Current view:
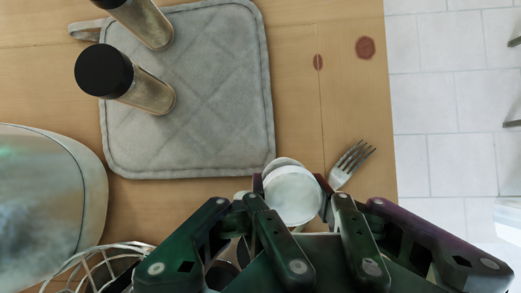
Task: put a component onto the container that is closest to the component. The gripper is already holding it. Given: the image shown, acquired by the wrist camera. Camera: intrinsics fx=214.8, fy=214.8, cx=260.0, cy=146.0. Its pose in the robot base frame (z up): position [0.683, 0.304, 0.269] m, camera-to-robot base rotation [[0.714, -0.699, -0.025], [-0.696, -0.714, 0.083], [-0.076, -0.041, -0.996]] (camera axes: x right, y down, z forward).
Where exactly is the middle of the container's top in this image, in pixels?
(285, 184)

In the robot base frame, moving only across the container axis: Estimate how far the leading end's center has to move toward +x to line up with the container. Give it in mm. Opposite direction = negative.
+1.3

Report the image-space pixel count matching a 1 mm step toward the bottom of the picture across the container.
1.3

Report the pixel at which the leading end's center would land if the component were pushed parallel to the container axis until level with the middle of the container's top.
(288, 189)

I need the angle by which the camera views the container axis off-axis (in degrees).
8°

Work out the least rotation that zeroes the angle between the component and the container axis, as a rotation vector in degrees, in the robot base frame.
[-19, 10, 0]

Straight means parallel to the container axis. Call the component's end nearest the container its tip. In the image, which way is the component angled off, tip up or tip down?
Tip up

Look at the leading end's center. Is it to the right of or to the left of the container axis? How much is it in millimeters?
Right, 2.0 mm

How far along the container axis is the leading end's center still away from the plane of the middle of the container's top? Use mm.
Unclear from nearly end-on: roughly 7 to 25 mm. A look from the side would help.

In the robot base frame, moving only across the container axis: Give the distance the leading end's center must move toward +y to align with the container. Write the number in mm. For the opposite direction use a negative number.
+4.2

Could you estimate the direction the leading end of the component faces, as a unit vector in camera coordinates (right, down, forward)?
[-0.04, -0.31, 0.95]

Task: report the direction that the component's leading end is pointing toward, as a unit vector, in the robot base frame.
[0.16, 0.32, -0.93]

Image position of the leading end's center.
(289, 191)

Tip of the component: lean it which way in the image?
Right

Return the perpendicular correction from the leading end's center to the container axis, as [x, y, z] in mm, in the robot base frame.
[1.3, 4.2, 0.0]

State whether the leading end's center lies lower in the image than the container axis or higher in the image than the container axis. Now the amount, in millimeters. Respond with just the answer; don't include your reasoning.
Lower, 4.0 mm

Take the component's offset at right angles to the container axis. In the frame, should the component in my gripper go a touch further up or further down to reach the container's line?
up

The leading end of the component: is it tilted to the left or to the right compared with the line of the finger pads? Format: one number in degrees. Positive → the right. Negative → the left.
0

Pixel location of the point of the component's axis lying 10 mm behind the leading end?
(291, 199)

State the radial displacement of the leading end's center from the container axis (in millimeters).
4.4 mm
